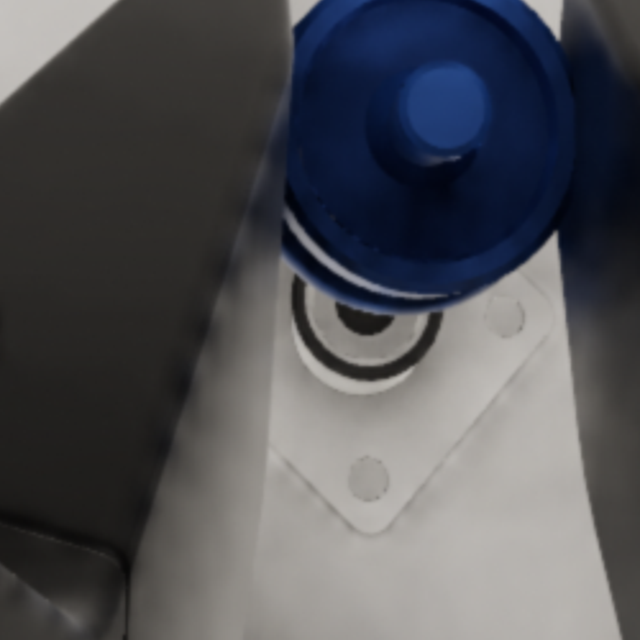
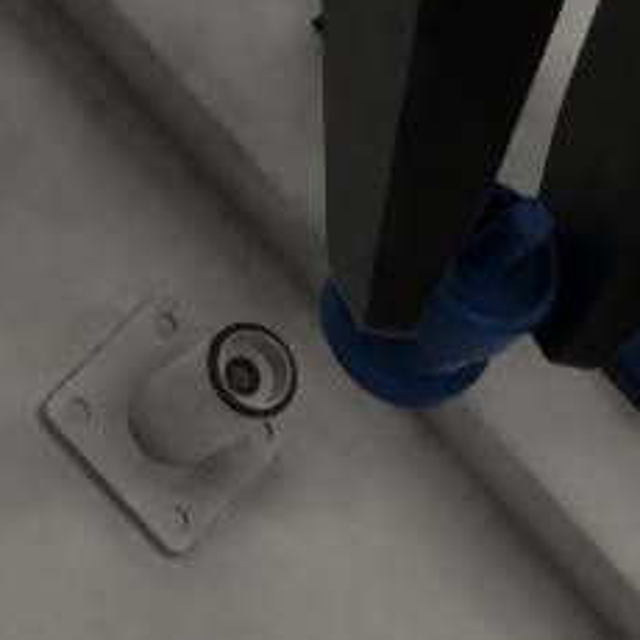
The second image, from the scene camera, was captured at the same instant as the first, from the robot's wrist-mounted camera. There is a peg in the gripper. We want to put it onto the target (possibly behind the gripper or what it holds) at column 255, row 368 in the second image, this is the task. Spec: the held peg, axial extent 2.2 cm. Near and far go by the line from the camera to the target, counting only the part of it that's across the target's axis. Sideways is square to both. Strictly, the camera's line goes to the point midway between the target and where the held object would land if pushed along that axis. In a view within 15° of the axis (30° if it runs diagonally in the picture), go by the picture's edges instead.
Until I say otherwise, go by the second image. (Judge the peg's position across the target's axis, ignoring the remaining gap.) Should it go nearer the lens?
No

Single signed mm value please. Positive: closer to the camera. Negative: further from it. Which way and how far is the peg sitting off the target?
2.9

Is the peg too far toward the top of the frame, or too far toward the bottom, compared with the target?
Too far toward the bottom

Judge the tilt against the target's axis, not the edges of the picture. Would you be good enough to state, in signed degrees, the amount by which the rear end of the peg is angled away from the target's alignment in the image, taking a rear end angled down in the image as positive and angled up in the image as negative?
-5°

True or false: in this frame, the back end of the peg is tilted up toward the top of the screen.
True
